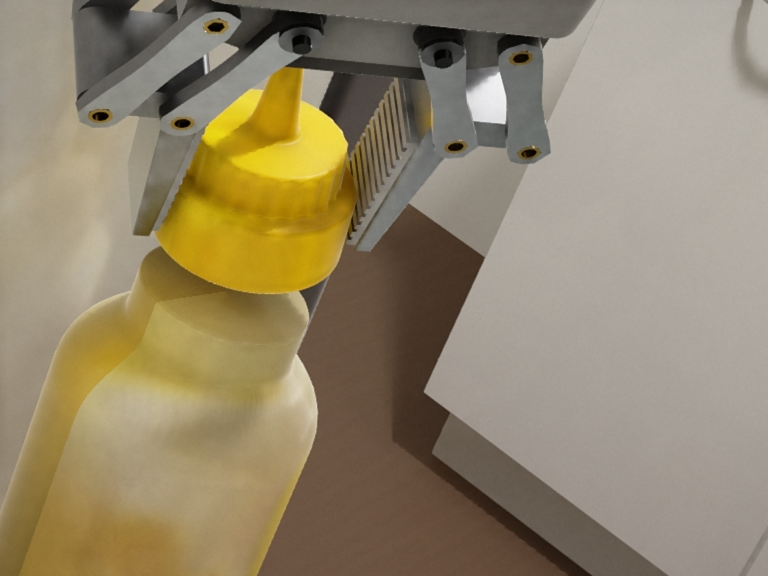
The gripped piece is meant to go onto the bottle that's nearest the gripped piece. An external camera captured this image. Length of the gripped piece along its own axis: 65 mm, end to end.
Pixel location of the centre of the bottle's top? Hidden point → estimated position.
[225, 291]

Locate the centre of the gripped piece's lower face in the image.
[246, 232]

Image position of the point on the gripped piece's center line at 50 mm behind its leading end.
[284, 83]

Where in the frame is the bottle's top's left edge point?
[142, 258]

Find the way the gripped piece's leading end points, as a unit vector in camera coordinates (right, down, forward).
[-0.24, 0.77, 0.60]

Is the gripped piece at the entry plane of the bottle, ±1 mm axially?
No

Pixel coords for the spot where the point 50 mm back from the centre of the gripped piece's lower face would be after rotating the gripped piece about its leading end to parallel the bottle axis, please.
[306, 78]

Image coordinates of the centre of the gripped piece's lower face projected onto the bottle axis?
[245, 239]

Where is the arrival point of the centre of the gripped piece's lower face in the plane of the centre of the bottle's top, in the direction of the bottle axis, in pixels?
[226, 283]

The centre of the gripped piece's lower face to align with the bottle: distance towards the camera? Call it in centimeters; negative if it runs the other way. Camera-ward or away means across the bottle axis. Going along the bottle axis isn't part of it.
0.39

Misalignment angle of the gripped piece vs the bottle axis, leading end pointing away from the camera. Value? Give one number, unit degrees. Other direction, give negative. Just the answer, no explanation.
7.3

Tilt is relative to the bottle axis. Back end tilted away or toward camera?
toward

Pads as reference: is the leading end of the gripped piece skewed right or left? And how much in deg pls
Right, 0.9 degrees

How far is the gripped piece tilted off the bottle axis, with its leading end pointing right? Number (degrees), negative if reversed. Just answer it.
5.5

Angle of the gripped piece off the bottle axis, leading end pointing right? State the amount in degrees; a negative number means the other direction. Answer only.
5.5
